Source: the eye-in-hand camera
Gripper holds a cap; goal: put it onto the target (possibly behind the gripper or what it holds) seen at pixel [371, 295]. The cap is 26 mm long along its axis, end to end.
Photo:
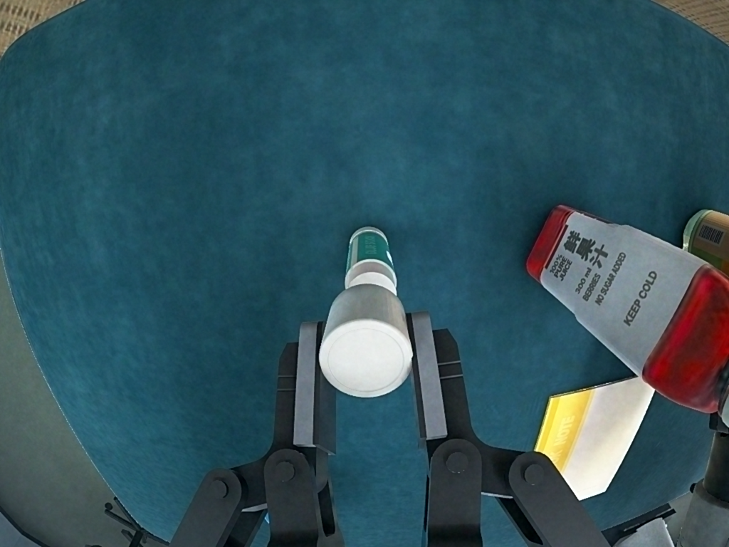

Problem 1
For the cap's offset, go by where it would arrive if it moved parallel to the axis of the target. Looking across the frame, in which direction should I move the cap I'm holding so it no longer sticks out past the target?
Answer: To the right.
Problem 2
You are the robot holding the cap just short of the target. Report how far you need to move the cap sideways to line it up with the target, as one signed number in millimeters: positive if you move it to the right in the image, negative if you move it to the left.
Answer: +1.8 mm
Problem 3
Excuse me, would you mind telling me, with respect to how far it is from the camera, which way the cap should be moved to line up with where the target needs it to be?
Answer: Farther from the camera
